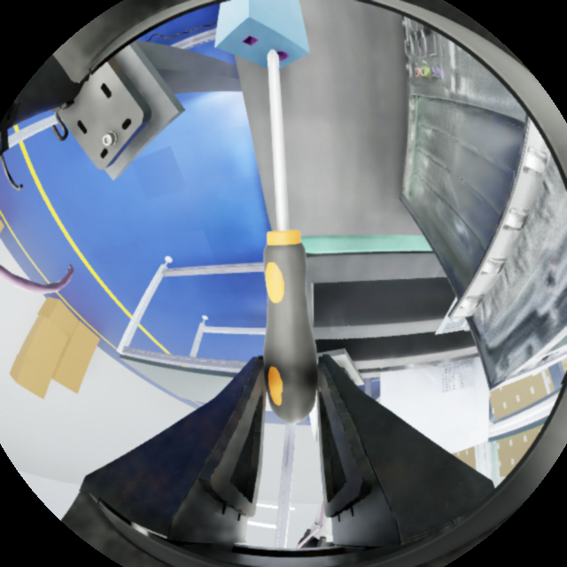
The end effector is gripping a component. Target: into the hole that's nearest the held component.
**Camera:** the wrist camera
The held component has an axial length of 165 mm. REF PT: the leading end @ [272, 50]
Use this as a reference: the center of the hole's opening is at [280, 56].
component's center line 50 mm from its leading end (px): [278, 148]
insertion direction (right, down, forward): [-0.06, -0.97, -0.23]
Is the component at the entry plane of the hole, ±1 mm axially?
yes
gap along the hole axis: 0 mm
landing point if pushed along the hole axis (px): [272, 49]
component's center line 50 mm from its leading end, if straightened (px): [279, 147]
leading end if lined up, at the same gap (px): [280, 56]
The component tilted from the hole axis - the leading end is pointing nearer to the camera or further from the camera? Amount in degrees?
nearer, 1.0°
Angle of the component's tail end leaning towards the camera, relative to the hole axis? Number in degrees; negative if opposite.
-1.0
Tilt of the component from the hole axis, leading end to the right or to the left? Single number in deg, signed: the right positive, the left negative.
0.5
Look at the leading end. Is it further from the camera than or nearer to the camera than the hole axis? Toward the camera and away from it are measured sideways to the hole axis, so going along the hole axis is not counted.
nearer
